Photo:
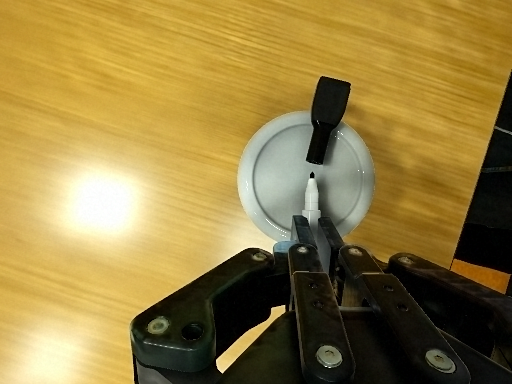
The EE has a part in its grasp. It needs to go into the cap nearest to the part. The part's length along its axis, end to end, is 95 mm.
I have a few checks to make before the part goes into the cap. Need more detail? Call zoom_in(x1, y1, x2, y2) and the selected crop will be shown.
zoom_in(250, 130, 350, 230)
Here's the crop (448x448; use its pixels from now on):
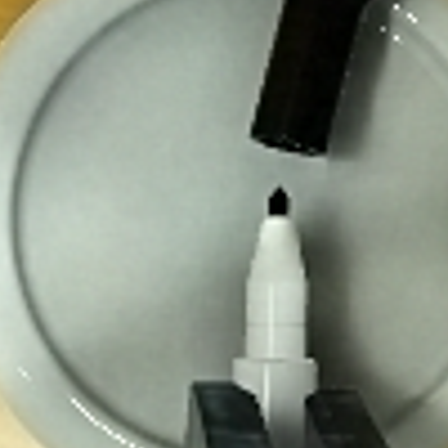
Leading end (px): (279, 185)
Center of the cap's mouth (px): (287, 147)
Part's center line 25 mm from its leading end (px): (274, 391)
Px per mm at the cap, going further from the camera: 1.1
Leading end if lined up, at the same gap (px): (276, 188)
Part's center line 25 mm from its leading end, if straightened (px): (228, 384)
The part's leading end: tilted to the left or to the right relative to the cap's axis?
Left
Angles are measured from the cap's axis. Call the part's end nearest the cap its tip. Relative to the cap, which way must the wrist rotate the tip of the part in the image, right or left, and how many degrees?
Right, 12.8 degrees
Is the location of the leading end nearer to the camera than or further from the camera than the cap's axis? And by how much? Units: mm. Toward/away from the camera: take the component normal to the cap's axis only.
Hard to tell from this view: somewhere between 12.0 mm nearer and 5.0 mm further. I'd look again from closer, or from another side.
